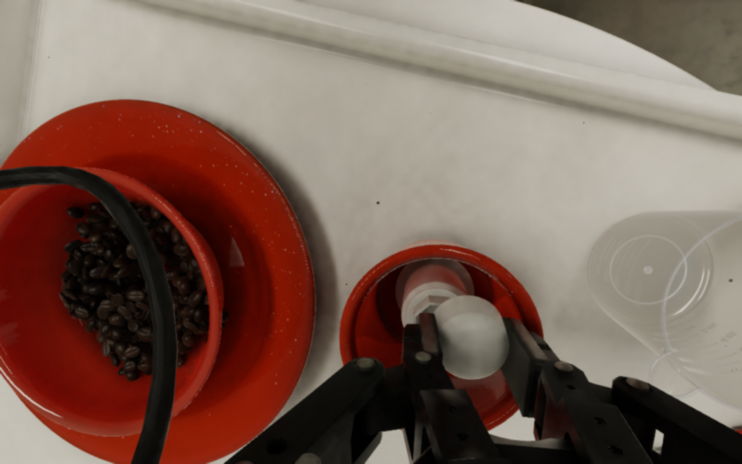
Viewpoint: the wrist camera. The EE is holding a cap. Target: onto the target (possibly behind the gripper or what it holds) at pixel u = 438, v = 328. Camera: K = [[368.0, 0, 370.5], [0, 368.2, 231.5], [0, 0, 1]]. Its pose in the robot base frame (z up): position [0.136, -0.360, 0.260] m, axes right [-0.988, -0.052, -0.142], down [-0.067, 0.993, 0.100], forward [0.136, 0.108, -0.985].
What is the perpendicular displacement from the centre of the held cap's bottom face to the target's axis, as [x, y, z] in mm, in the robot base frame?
[10.8, 5.9, 0.0]
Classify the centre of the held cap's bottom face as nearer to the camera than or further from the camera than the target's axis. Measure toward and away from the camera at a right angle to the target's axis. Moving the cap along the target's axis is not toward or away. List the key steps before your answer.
Leading end at (465, 329), target at (438, 328)
Gap along the axis ≈ 14.4 mm
Pushed straight on, it lands at (462, 318)
Its miss has a component of 5.8 px nearer to the camera
Scale that way ≈ 2.05 px/mm
Offset = 5.8 / 2.05 = 2.8 mm
Answer: nearer
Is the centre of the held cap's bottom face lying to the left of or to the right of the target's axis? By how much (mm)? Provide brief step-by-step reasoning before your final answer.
Leading end at (465, 329), target at (438, 328)
Gap along the axis ≈ 14.4 mm
Pushed straight on, it lands at (462, 318)
Its miss has a component of 25.3 px to the right
Scale that way ≈ 2.12 px/mm
Offset = 25.3 / 2.12 = 11.9 mm
Answer: right, 11.9 mm
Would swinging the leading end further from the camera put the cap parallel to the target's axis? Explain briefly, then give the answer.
If it were straight, the cap would be seen about 21° from end-on
It's seen about 30° from end-on
Its tail end leans 30 - 21 = 9° further from the camera, so its leading end points nearer to the camera
Answer: yes
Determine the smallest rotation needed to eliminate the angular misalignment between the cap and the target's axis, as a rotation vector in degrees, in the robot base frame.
[8, 4, 0]
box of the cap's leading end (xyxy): [428, 295, 503, 361]
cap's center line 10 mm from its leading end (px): (469, 341)
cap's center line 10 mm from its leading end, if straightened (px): (468, 338)
